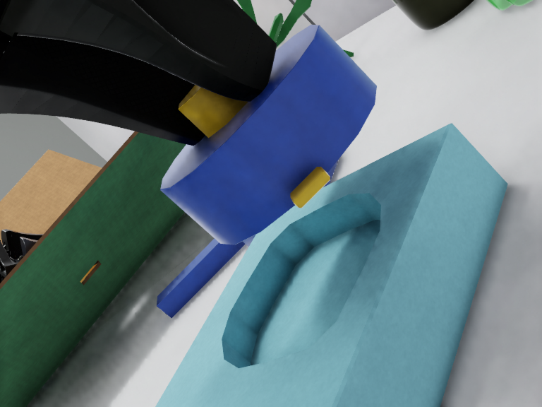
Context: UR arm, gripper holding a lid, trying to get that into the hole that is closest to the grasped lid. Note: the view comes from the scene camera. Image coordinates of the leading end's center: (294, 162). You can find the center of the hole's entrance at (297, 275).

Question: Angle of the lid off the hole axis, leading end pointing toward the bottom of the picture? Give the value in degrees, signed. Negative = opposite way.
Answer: 0.2

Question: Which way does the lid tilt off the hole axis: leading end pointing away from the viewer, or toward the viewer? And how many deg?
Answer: 1.2 degrees toward

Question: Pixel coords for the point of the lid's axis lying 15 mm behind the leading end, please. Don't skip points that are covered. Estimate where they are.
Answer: (262, 130)

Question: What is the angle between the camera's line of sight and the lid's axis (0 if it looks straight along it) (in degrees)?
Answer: 75.9

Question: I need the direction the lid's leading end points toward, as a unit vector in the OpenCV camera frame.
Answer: [0.71, 0.66, 0.26]

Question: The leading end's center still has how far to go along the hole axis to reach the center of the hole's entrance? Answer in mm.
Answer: 26 mm

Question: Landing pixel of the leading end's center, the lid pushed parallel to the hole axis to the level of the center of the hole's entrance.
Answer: (348, 214)
